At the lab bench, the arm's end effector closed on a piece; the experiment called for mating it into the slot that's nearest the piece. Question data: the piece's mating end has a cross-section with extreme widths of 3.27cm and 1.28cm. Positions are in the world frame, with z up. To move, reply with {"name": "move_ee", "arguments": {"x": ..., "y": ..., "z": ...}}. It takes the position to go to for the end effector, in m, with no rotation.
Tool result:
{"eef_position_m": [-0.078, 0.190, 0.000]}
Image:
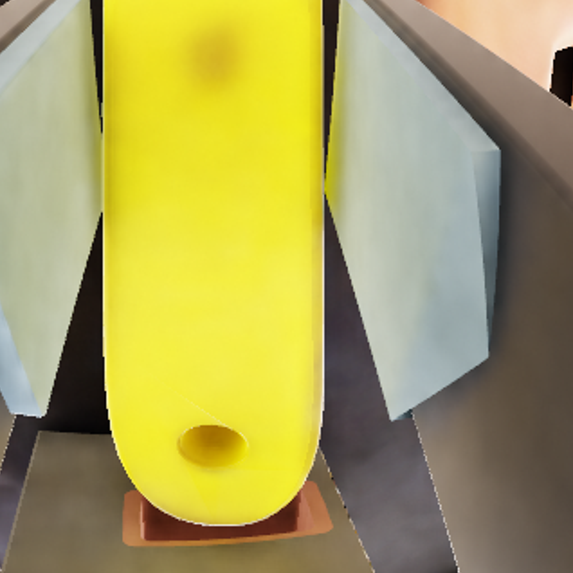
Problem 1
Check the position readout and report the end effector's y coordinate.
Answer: 0.190 m
